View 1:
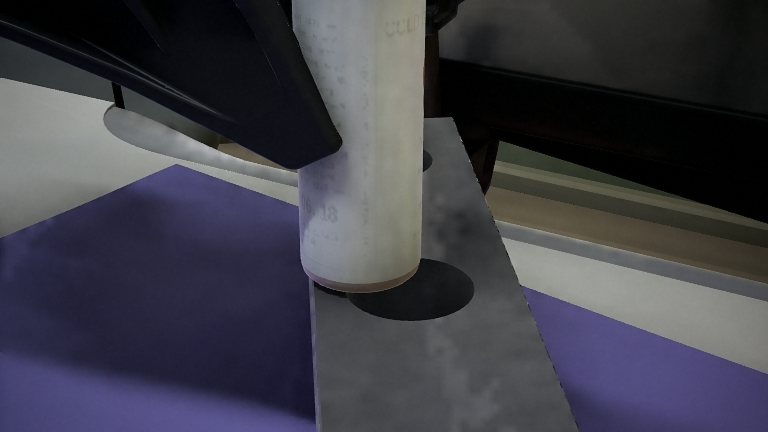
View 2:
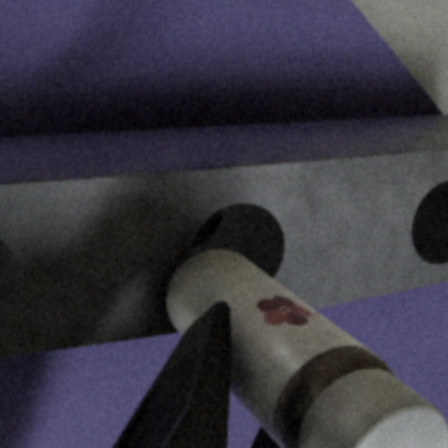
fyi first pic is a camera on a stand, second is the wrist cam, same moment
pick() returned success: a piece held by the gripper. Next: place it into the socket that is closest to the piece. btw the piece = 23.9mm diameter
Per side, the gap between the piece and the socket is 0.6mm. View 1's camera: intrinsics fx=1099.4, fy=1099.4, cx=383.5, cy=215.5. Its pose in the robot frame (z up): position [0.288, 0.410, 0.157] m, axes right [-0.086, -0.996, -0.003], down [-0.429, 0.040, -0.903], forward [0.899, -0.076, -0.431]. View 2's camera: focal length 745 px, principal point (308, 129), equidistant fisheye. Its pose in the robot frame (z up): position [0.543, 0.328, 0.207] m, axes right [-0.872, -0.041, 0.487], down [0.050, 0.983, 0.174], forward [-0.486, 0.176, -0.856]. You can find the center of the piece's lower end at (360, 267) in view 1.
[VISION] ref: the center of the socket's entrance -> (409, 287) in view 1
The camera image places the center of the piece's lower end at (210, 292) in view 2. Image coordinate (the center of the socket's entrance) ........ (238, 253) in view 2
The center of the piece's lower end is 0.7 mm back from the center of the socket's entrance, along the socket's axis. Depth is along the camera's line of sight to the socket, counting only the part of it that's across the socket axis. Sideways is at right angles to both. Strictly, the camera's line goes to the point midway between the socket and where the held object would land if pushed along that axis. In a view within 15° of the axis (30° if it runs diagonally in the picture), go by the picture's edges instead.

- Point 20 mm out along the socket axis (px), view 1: (410, 193)
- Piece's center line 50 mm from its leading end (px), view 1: (359, 22)
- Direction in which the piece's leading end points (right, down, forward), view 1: [0.00, 0.90, 0.43]
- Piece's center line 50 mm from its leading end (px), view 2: (312, 387)
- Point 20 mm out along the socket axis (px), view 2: (275, 282)
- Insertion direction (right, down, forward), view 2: [-0.49, -0.17, 0.86]
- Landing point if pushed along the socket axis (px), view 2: (209, 291)
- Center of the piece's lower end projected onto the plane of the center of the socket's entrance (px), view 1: (360, 270)
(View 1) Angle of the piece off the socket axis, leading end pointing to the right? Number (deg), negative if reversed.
0
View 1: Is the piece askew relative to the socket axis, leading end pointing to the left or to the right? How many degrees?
0°
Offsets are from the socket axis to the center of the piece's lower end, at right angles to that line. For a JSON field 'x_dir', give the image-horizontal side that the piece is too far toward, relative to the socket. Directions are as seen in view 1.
left
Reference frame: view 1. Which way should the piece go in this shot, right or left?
It should go right.
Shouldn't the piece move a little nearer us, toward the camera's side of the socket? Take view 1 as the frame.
Yes
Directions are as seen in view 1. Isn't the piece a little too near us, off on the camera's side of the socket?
No
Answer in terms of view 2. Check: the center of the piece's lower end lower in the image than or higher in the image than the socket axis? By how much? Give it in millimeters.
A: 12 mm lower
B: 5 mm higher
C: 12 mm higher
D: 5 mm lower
A
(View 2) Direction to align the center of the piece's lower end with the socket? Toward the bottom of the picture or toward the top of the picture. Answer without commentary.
Up
